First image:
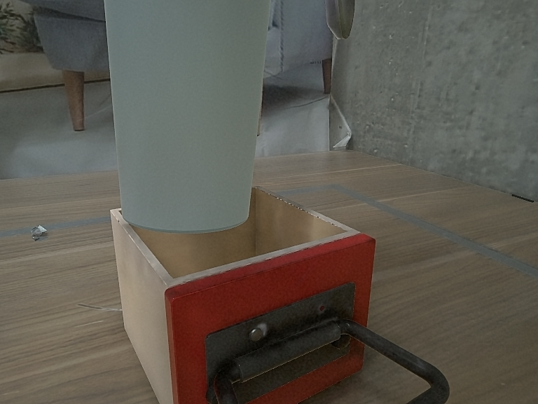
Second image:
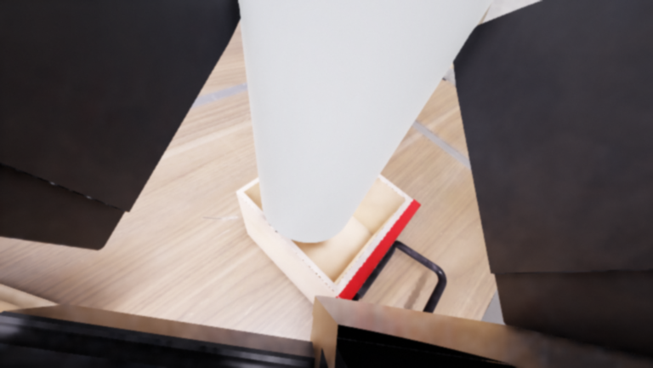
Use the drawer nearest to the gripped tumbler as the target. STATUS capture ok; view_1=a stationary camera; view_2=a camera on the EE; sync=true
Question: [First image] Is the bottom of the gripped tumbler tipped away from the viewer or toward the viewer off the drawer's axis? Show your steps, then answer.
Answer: If it were straight, the gripped tumbler would be seen about 70° from end-on
It's seen about 74° from end-on
Its rear end leans 74 - 70 = 4° away from the viewer, so its bottom points toward the viewer
Final answer: Toward
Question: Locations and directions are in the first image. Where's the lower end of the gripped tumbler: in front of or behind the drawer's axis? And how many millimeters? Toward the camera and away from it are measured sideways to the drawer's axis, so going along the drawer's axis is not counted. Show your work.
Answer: The first image: bottom at (187, 215), drawer at (226, 220)
The second image: bottom at (307, 202), drawer at (330, 196)
Let g be the gap along the axis, d the offset away from the first image's camera, and s the offset to the right in the first image
s ≈ -22.9 mm
In the first image it looks 3.7 mm out along the axis: 0.93 g + 0.36 d + 0.02 s = 3.7
In the second image it looks -15.2 mm across the axis (right is positive): -0.68 d + 0.73 s = -15.2
Solving: g = 5.3 mm, d = -2.2 mm
Final answer: 2.2 mm in front
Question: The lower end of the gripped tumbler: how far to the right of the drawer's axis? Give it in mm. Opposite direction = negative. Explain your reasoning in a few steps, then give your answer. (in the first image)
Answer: Bottom at (187, 215), drawer at (226, 220)
Gap along the axis ≈ 5.3 mm
Pushed straight in, it lands at (187, 223)
Its miss has a component of 38.6 px to the left
Scale that way ≈ 1.69 px/mm
Offset = 38.6 / 1.69 = 22.8 mm
Final answer: -22.8
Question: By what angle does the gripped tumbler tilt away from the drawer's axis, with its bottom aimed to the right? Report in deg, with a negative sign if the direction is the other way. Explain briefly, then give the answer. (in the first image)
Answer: Bottom at (187, 215)
50 mm back along its center line: (188, 129)
If it were straight, that would be at (182, 129)
The difference has a component of 5.4 px to the right
At about 1.84 px/mm, that's 5.4 / 1.84 = 2.9 mm
Its rear end leans asin(2.9 / 50) = 3° that way, so its bottom points to the left
Final answer: -3
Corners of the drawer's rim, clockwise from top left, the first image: (117, 210), (255, 187), (348, 232), (172, 280)
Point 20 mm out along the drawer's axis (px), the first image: (225, 189)
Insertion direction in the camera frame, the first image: [-0.02, 0.95, 0.32]
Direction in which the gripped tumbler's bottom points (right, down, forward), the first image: [-0.06, 0.97, 0.23]
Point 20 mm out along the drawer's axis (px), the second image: (334, 183)
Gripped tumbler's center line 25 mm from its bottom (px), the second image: (312, 183)
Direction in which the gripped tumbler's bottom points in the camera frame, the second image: [-0.20, 0.63, 0.75]
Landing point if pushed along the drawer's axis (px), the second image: (306, 205)
